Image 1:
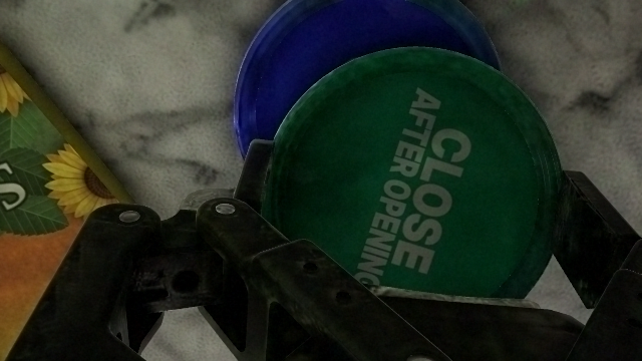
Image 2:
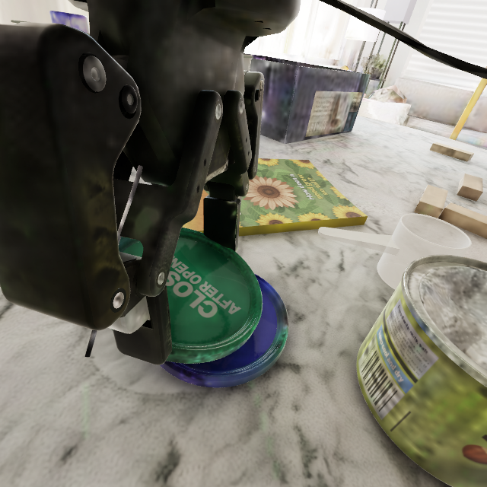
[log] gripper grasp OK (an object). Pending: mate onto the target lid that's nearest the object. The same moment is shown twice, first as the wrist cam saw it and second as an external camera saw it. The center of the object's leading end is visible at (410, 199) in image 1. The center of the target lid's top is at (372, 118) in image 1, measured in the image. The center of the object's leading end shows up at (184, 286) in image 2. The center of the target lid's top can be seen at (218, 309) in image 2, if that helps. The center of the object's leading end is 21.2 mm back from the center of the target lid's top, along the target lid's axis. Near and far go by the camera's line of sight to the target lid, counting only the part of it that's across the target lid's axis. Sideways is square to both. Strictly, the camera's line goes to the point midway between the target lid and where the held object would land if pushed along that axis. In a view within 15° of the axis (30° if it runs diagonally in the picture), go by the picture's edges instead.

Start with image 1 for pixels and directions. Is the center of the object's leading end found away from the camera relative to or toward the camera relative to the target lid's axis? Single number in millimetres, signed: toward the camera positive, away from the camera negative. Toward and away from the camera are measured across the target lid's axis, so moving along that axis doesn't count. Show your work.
Image 1: leading end at (410, 199), target lid at (372, 118)
Image 2: leading end at (184, 286), target lid at (218, 309)
Let g be the gap along the axis, d the offset away from image 1's camera, and s the offset to the right in image 1
s ≈ -0.8 mm
In image 1 it looks 26.1 mm out along the axis: 0.33 g + 0.94 d + 0.01 s = 26.1
In image 2 it looks 10.1 mm out along the axis: 0.66 g - 0.22 d - 0.72 s = 10.1
Solving: g = 21.2 mm, d = 20.3 mm
Final answer: -20.3

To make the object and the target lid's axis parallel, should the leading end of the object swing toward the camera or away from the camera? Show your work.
Leading end at (410, 199)
10 mm back along its center line: (416, 205)
If it were straight, that would be at (417, 214)
The difference has a component of 8.0 px toward the camera
At about 3.17 px/mm, that's 8.0 / 3.17 = 2.5 mm
Its back end leans asin(2.5 / 10) = 14° that way, so its leading end points away from the camera
Final answer: toward
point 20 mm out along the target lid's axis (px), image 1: (382, 139)
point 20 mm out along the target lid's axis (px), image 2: (221, 285)
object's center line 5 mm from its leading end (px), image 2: (187, 280)
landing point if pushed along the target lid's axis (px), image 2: (184, 312)
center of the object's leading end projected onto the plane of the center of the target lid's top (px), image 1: (396, 171)
